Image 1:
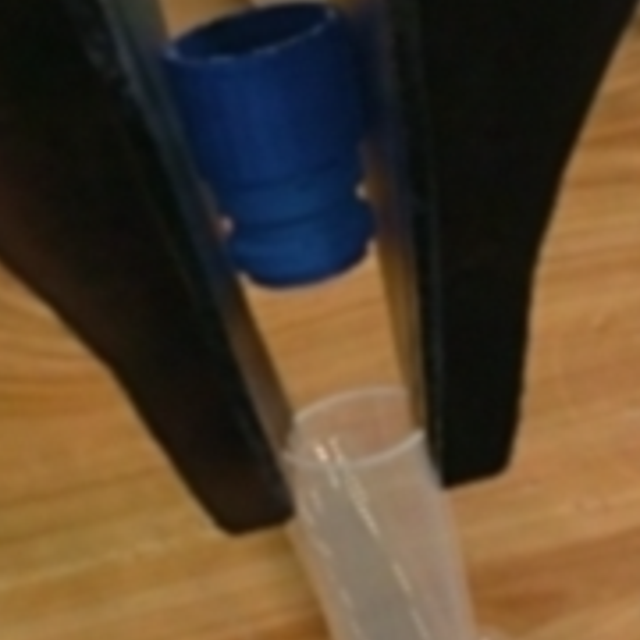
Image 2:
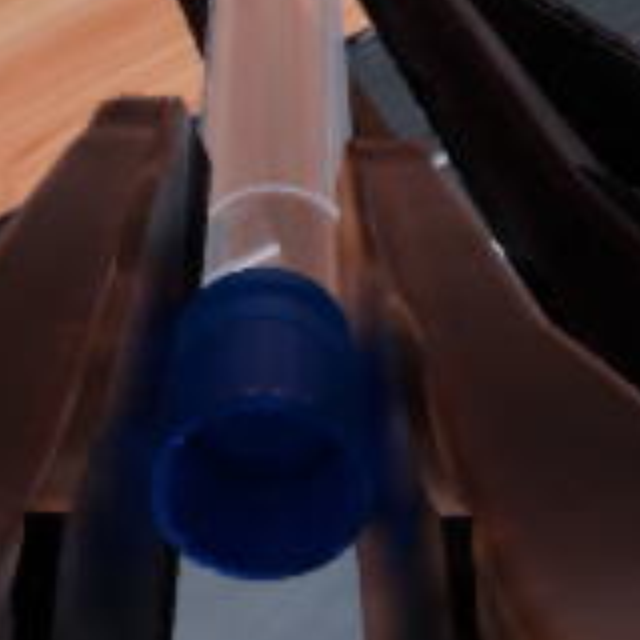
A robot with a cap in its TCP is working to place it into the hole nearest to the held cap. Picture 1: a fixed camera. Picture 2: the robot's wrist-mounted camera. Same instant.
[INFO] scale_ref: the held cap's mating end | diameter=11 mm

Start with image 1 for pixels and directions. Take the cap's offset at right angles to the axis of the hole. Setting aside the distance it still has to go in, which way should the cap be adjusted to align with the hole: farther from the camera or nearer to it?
Nearer
